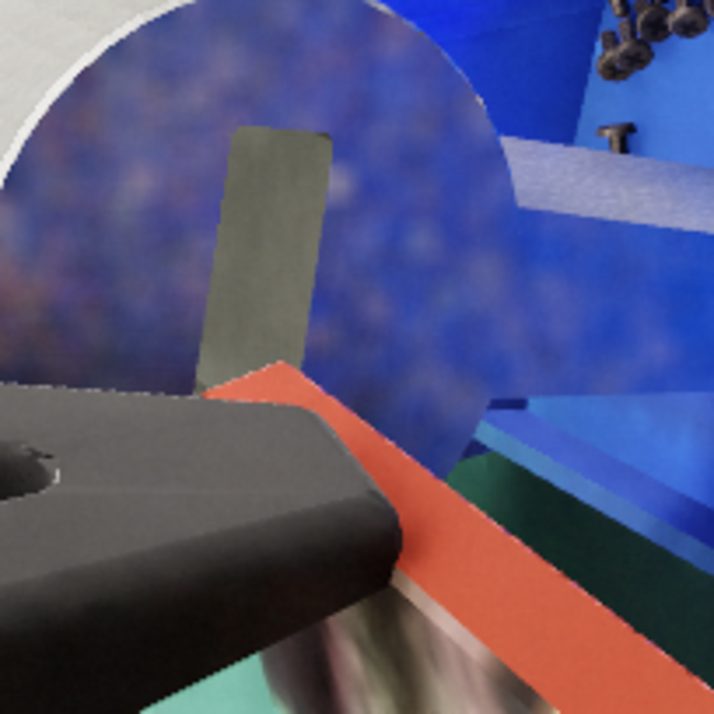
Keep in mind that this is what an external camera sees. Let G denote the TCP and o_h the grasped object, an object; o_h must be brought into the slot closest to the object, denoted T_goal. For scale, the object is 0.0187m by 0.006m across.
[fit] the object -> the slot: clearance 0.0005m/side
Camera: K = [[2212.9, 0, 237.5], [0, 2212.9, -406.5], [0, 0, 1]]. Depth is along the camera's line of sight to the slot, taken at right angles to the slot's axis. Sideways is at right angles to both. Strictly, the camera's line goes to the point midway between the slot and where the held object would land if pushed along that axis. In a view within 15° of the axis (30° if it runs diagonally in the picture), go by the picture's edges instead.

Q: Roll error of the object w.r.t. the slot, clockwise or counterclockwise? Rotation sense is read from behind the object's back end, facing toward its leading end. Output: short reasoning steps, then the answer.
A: Across its leading end, its midline runs from [228, 549] to [323, 507]
Matched to the slot, that would run from [227, 526] to [324, 529]
So it's rolled about 24° counterclockwise
Answer: Counterclockwise
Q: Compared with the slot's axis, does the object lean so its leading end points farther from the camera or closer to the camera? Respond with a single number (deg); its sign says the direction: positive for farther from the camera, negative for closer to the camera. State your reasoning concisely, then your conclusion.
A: If it were straight, the object would be seen about 33° from end-on
It's seen about 30° from end-on
Its back end leans 33 - 30 = 3° closer to the camera, so its leading end points farther from the camera
Answer: 3
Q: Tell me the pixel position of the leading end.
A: [276, 528]
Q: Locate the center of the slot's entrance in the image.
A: [261, 291]
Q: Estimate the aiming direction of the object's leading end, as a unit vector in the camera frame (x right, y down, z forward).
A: [-0.35, 0.04, 0.94]
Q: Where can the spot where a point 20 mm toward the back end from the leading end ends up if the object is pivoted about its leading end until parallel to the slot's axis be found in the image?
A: [454, 676]
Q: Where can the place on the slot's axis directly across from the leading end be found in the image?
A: [323, 329]
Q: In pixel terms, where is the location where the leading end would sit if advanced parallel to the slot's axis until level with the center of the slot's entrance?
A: [216, 478]
